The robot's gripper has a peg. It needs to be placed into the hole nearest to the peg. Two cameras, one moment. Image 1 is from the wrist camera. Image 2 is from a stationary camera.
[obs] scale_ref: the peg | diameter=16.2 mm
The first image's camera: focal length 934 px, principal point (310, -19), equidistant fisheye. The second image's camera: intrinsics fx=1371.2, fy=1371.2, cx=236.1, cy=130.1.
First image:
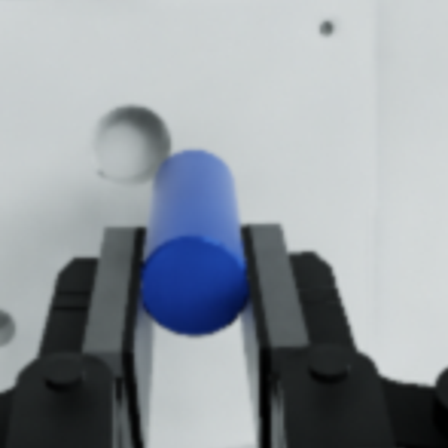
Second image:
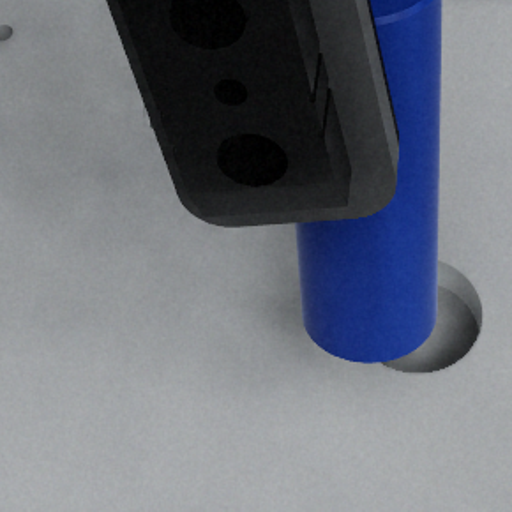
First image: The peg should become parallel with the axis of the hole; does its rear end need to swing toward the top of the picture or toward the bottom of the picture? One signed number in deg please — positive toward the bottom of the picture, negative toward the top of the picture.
-0.7
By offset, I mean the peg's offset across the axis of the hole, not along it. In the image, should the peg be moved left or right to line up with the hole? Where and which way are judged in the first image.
Left
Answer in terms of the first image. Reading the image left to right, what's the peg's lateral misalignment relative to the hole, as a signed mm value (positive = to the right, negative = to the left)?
+9 mm
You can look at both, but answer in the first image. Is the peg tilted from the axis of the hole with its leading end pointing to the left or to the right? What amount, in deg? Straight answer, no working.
15.3 degrees right
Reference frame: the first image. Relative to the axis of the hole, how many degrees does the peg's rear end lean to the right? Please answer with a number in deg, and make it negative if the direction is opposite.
-15.3
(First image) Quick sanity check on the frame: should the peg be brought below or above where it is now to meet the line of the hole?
Above
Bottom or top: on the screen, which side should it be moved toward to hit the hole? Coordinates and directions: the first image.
top
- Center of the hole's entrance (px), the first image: (130, 146)
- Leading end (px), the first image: (193, 188)
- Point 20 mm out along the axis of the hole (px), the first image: (151, 171)
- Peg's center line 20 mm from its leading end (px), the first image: (193, 222)
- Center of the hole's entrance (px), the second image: (416, 312)
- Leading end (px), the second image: (369, 313)
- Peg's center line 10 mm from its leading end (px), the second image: (367, 255)
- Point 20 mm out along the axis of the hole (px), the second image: (416, 237)
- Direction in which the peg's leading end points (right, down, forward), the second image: [0.08, 0.76, 0.64]
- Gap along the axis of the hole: 17 mm
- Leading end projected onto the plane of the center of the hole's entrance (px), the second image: (372, 372)
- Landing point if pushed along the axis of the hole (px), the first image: (173, 167)
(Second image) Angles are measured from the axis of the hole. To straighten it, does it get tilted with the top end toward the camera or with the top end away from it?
Top toward
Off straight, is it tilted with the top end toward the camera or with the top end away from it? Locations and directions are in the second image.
Top away
